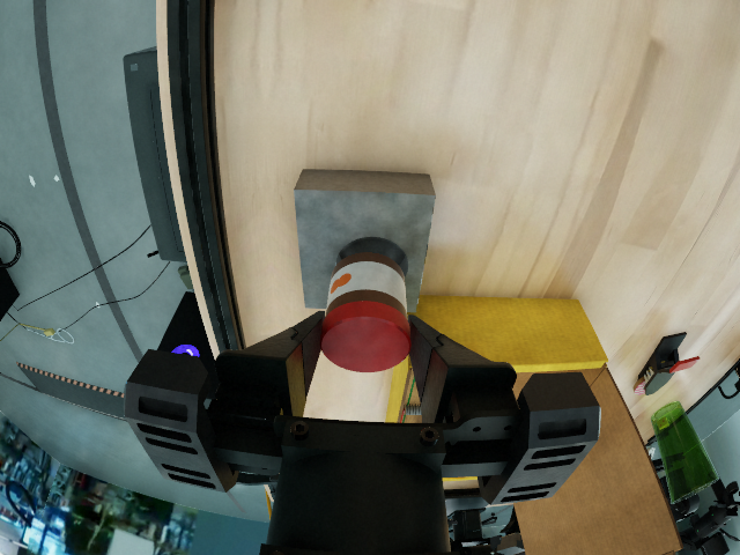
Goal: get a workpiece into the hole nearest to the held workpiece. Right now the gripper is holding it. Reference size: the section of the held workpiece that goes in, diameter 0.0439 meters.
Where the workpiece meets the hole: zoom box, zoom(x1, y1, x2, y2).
zoom(260, 200, 460, 400)
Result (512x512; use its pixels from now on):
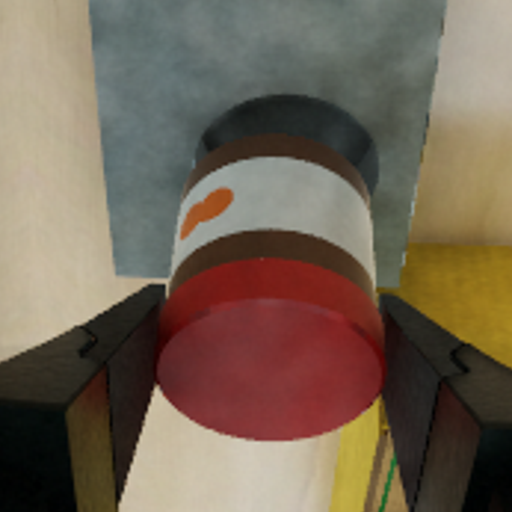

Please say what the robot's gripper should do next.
Move the workpiece 2.4 mm right and 2.0 mm toward the camera. Then guide it straight in.

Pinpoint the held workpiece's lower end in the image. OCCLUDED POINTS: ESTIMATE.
[275, 202]

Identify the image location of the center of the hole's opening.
[286, 171]

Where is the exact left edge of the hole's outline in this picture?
[193, 169]

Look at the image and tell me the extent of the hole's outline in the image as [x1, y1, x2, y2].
[193, 94, 379, 239]

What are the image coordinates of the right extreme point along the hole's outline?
[379, 173]

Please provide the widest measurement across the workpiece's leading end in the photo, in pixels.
182

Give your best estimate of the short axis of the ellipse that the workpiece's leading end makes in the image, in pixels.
135

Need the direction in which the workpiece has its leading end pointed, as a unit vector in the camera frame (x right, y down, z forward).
[0.02, -0.67, 0.75]

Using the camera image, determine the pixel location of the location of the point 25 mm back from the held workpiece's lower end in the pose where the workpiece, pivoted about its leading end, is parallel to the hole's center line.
[273, 278]

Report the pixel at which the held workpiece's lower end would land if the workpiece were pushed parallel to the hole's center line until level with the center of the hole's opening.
[276, 177]
